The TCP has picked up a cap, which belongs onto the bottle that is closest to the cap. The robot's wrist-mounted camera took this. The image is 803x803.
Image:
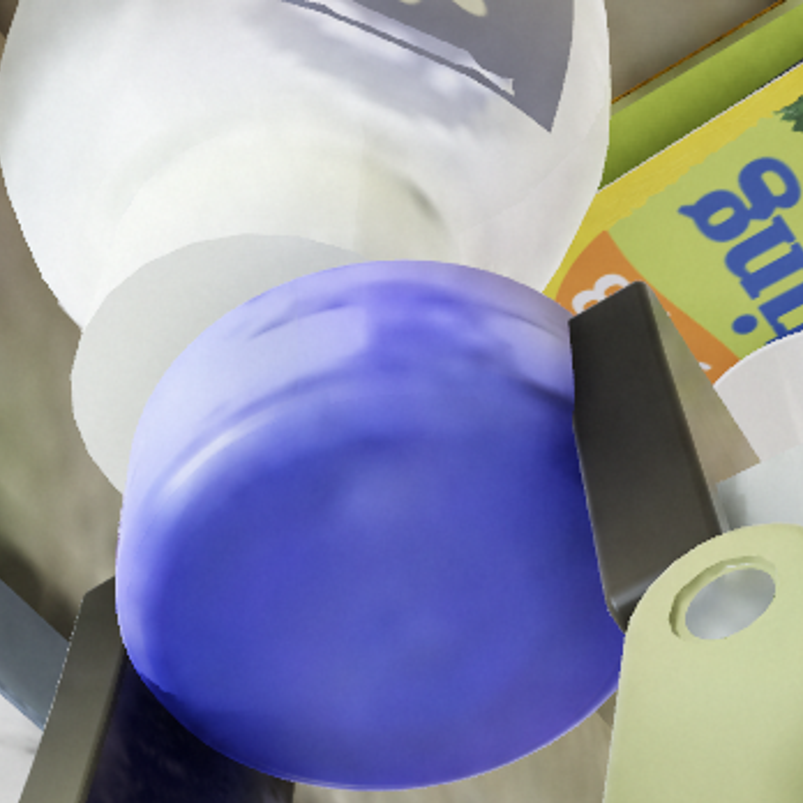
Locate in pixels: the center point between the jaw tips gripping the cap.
(419, 527)
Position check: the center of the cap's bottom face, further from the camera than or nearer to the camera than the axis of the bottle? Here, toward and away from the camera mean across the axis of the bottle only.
nearer
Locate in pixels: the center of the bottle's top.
(268, 405)
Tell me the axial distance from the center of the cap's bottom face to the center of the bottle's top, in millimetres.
18.2 mm
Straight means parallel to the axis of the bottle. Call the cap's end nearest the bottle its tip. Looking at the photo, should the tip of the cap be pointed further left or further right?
It should be pointed further right.
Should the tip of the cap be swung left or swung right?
It should be swung right.
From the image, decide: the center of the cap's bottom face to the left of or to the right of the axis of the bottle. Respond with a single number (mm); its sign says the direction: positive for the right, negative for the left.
9.8
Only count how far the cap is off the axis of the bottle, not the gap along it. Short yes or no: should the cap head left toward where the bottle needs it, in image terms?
Yes
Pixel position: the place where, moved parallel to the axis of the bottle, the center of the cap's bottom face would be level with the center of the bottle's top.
(384, 340)
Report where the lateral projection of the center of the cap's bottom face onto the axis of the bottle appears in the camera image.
(253, 540)
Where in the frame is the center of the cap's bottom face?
(380, 475)
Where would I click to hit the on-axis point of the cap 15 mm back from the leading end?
(395, 604)
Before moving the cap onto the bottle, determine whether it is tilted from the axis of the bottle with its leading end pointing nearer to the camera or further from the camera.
further
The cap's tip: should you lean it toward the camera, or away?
toward
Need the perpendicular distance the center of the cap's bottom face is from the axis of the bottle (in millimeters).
12.7 mm
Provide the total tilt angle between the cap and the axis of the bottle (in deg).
6 deg
